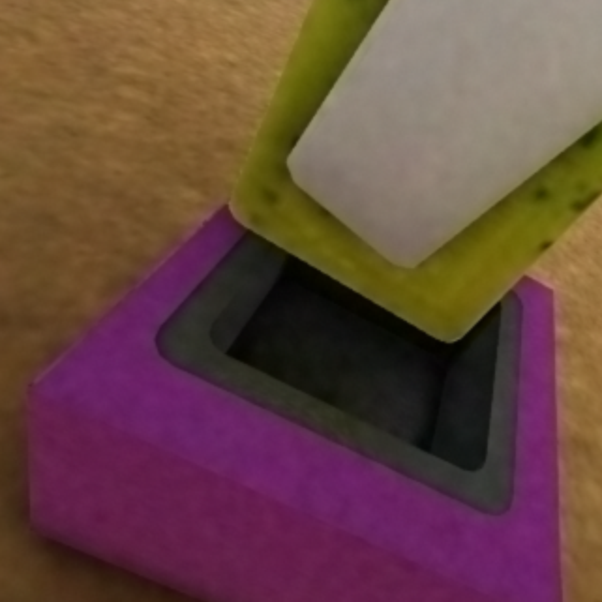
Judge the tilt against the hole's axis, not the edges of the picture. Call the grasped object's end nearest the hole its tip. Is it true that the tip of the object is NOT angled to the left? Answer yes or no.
no
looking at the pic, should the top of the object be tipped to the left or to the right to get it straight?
left
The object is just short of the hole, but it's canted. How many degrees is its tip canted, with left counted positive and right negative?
+5°
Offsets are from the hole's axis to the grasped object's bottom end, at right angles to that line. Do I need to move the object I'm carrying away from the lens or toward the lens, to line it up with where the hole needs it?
I need to move it toward the lens.
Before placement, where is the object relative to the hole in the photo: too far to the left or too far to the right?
It's too far to the left.
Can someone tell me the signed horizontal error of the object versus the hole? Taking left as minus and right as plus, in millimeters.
-9.1 mm
